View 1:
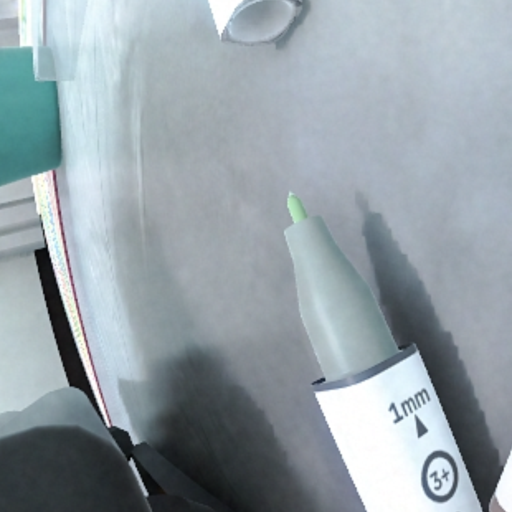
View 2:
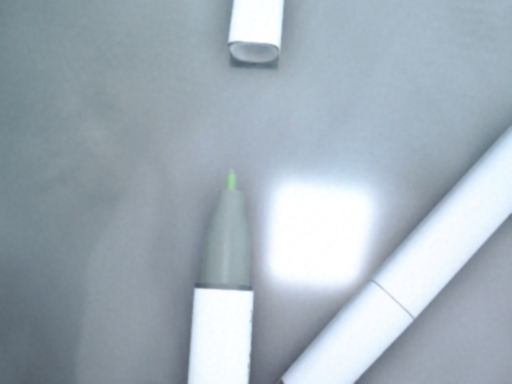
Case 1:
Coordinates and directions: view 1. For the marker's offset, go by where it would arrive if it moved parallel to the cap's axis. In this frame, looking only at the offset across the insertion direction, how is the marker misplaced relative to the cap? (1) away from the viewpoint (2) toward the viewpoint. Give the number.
2

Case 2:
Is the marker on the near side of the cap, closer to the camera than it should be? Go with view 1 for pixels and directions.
Yes

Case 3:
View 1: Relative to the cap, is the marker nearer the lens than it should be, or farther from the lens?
Nearer

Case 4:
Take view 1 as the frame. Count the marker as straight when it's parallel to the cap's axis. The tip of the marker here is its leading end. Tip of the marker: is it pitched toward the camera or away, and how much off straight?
Away, 2°

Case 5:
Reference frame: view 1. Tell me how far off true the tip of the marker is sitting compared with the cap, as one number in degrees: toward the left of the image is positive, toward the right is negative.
2°

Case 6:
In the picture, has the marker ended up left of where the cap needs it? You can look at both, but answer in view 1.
Yes

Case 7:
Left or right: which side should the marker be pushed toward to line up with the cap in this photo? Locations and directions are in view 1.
right

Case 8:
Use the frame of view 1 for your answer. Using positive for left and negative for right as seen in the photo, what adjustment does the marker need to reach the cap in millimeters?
-6 mm
